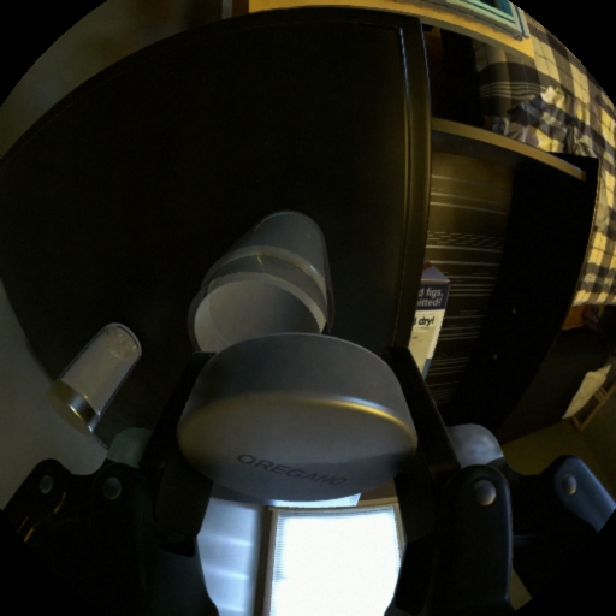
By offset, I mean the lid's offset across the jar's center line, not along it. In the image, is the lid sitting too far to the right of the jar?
Yes

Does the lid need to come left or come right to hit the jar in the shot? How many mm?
Left, 12.8 mm

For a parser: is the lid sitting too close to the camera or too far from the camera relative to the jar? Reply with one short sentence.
It is too far from the camera.
